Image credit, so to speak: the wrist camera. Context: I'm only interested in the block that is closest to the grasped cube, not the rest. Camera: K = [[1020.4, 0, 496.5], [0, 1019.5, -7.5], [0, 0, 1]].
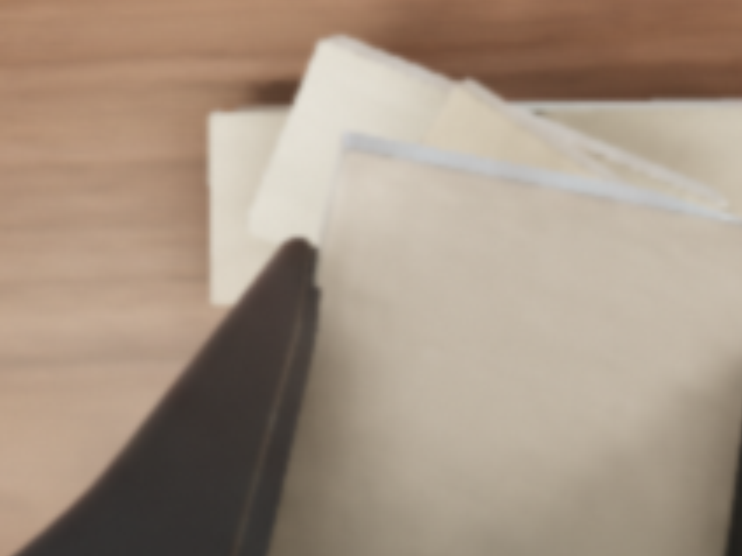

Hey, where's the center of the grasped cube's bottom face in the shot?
[470, 315]
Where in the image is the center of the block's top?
[490, 251]
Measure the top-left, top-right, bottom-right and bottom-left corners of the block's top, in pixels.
[455, 81], [660, 215], [525, 423], [323, 287]
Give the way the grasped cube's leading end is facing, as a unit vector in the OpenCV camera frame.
[-0.16, 0.08, 0.98]
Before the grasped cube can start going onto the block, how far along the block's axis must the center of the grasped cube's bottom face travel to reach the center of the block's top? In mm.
Unclear from nearly end-on: probably 20 to 34 mm. A look from the side would settle it.
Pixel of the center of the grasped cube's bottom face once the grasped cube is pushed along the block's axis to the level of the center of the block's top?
[490, 246]
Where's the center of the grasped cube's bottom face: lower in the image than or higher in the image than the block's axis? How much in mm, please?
0.6 mm higher
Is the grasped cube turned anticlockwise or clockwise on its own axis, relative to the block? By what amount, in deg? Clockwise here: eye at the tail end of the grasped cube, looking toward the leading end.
21° anticlockwise
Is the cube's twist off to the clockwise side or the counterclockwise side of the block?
counterclockwise
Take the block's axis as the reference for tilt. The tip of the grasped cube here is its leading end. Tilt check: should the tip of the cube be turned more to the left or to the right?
right
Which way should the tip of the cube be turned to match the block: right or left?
Right
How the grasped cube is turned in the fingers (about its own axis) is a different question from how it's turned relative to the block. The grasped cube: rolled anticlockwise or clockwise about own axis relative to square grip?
clockwise
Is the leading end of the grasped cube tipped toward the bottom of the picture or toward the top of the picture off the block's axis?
down
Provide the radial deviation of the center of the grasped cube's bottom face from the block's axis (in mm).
0.6
